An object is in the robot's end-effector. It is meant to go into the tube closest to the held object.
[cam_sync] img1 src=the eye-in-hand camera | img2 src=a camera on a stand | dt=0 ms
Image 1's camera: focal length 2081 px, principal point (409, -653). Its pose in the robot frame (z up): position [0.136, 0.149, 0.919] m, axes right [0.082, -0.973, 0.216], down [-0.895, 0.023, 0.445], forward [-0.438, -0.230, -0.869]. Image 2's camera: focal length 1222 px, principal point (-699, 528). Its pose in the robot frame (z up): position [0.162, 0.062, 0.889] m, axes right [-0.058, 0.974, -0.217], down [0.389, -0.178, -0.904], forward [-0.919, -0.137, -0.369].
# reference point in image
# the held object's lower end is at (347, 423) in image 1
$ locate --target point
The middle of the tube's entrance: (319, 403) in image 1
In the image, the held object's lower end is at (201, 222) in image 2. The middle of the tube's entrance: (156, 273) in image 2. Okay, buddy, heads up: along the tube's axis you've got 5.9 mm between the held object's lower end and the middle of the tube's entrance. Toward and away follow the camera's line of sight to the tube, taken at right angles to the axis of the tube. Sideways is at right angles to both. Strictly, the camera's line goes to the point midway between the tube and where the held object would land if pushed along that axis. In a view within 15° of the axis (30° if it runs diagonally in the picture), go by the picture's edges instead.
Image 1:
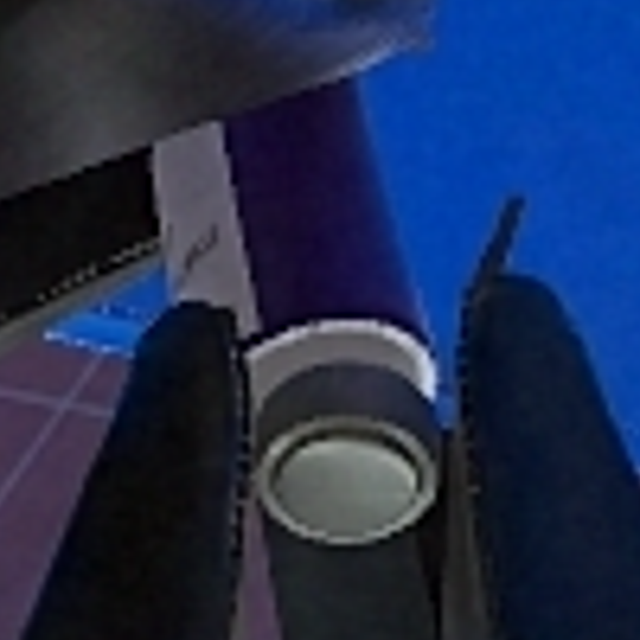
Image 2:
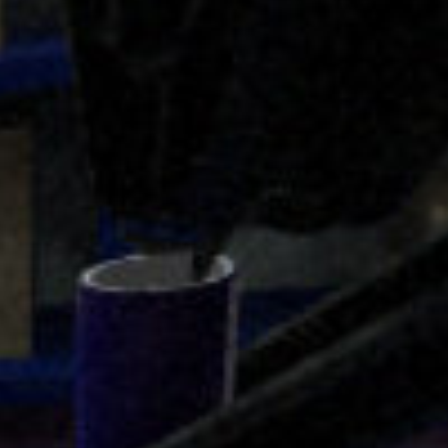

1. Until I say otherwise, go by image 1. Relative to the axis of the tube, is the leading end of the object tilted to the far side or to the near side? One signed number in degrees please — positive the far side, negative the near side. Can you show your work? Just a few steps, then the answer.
If it were straight, the object would be seen about 55° from end-on
It's seen about 50° from end-on
Its tail end leans 55 - 50 = 5° to the near side, so its leading end points to the far side
So: 5
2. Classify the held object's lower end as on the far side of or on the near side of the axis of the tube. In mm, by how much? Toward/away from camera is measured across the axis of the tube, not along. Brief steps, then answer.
Image 1: leading end at (347, 423), tube at (319, 403)
Image 2: leading end at (201, 222), tube at (156, 273)
Let g be the gap along the axis, d the offset away from image 1's camera, and s the offset to the right in image 1
s ≈ 1.1 mm
In image 1 it looks 1.2 mm out along the axis: 0.81 g + 0.58 d = 1.2
In image 2 it looks 3.2 mm across the axis (right is positive): -0.65 d - 0.76 s = 3.2
Solving: g = 5.9 mm, d = -6.2 mm
So: 6.2 mm to the near side
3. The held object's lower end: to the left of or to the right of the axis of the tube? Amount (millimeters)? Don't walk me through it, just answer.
1.1 mm right
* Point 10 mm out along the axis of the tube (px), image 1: (357, 592)
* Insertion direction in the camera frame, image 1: [-0.22, -0.44, 0.87]
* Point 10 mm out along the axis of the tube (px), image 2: (160, 167)
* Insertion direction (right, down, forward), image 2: [0.22, 0.90, 0.37]
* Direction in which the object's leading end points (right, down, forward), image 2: [0.01, 0.90, 0.44]
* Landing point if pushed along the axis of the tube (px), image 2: (197, 286)
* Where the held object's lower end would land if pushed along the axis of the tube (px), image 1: (325, 318)
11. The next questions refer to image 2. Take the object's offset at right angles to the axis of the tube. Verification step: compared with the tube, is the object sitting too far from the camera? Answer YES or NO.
NO
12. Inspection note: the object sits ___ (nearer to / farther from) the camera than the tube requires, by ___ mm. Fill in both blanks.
Nearer to, 5.4 mm
